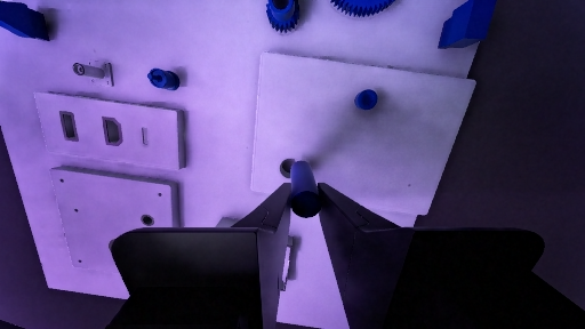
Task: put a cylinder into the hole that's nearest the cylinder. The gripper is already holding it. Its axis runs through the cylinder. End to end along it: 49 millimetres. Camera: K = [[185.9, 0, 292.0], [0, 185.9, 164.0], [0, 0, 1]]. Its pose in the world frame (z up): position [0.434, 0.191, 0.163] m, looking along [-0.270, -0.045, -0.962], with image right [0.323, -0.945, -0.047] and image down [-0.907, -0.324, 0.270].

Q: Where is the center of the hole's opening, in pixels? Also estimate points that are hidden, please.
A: (290,168)

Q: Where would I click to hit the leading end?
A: (301,170)

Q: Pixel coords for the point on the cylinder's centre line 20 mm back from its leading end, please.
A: (302,181)

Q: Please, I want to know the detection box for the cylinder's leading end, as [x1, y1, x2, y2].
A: [290, 160, 311, 179]

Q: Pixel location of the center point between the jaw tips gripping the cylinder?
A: (301,190)

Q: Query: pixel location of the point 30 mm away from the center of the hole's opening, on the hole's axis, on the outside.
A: (287,182)

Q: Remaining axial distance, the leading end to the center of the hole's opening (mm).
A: Can't tell exactly from this far: roughly 1 to 17 mm. A closer look would settle it.

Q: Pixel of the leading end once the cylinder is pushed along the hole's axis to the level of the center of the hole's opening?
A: (301,166)

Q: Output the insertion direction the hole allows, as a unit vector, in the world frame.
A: [0.00, 0.00, -1.00]

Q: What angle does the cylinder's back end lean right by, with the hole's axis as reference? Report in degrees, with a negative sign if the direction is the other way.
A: 4

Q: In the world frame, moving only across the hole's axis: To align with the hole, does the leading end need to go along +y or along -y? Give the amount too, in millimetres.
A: 7.8 mm +y

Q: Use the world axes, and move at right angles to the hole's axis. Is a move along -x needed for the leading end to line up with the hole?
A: Yes
